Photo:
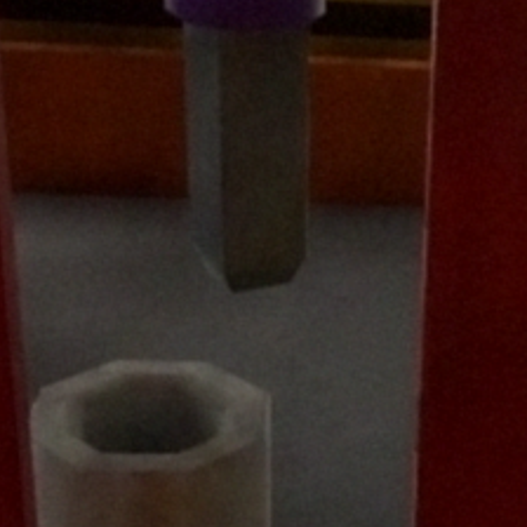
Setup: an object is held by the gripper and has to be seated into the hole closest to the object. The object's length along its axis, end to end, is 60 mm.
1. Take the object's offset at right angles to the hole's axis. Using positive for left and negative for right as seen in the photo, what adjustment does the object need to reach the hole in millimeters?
+9 mm
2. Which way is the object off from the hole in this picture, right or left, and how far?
Right, 9 mm
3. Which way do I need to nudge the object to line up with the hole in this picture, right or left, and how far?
Left, 9 mm
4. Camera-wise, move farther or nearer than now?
Farther
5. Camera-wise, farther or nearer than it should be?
Nearer
